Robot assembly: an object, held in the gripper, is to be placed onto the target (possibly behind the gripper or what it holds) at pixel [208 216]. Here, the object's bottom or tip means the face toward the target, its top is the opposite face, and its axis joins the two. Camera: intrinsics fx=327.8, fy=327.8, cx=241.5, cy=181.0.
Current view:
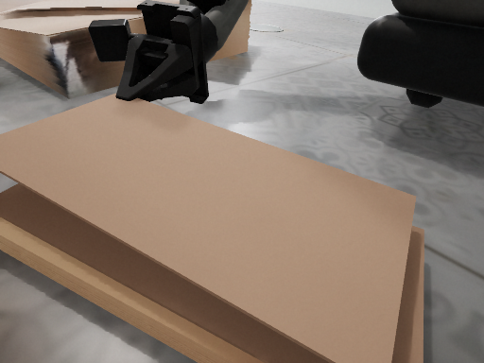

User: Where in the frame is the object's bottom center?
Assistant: (191, 175)
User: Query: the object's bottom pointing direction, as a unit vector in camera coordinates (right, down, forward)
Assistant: [-0.10, 0.81, 0.58]
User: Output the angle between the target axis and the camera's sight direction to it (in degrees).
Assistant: 49.3°
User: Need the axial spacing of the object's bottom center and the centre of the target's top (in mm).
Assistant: 23.4 mm
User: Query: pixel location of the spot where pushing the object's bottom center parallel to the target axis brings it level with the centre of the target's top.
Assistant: (192, 203)
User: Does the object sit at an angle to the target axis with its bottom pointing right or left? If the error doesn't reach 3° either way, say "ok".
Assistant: ok
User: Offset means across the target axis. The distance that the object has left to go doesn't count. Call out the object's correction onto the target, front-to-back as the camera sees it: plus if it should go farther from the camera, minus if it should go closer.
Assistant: -13.9 mm
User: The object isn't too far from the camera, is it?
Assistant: Yes, it is.
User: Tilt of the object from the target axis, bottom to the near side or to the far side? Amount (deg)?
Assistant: far side, 1.1°
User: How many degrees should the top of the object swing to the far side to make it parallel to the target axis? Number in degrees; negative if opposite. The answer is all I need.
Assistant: +1.1
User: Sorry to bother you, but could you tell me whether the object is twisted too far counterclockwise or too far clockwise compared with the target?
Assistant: Clockwise
